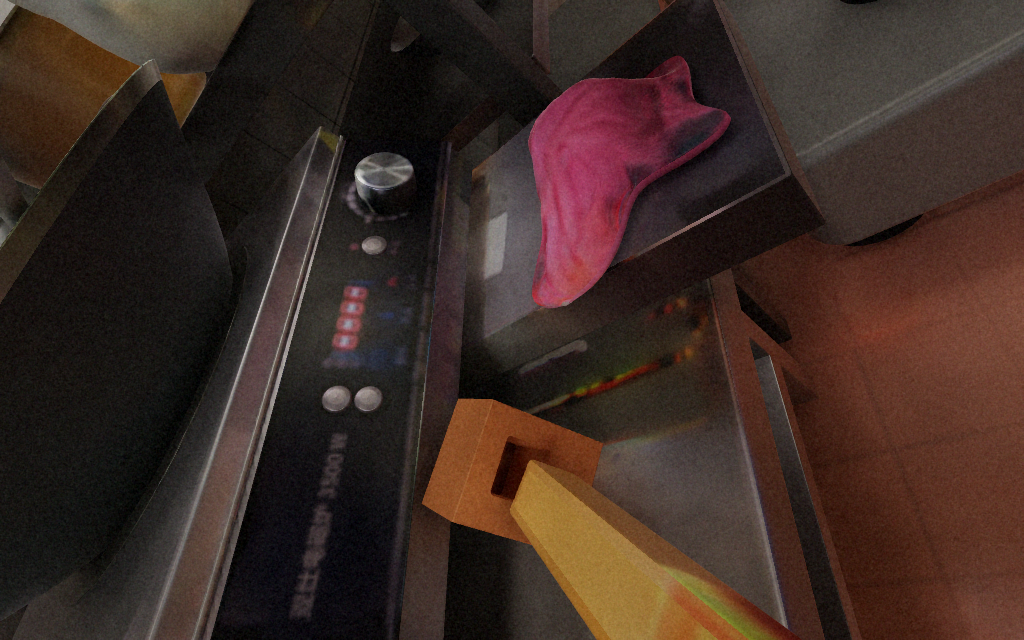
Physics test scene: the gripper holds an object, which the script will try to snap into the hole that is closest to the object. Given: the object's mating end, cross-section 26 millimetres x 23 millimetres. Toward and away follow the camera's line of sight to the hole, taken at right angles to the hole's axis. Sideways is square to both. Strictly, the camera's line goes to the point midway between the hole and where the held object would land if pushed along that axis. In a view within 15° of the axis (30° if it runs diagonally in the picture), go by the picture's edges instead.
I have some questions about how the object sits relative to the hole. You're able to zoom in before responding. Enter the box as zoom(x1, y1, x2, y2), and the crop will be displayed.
zoom(420, 330, 700, 610)
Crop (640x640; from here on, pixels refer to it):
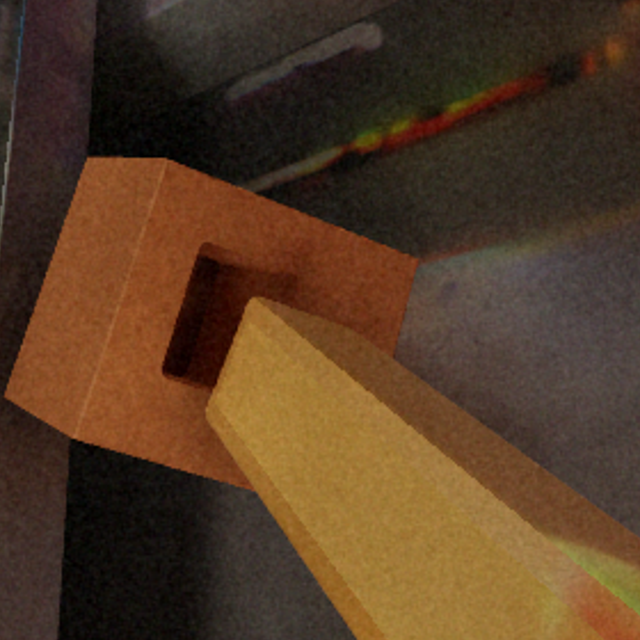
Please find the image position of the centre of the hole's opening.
(232, 324)
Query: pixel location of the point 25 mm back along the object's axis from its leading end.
(324, 419)
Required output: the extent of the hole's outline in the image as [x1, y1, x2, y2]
[158, 239, 300, 409]
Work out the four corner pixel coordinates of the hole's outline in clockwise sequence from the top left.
(201, 239), (300, 276), (262, 409), (158, 376)
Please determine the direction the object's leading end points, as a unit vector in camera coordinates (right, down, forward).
[-0.27, -0.01, 0.96]
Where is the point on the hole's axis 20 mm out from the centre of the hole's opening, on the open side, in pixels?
(282, 338)
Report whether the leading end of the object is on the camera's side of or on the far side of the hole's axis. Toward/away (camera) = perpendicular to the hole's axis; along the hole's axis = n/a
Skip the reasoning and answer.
far side
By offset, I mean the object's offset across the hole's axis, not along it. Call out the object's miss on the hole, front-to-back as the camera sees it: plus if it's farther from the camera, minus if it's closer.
+5 mm
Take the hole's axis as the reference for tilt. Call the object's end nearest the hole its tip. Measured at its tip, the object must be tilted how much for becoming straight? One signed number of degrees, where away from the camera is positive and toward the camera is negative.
-8°
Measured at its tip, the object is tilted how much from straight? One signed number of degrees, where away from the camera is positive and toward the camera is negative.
+8°
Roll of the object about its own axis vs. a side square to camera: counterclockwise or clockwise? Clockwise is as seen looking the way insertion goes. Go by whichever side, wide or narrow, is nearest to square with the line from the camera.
counterclockwise
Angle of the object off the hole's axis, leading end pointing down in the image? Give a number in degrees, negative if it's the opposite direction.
-12
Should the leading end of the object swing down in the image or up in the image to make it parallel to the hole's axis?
down
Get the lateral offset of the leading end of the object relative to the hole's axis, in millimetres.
8
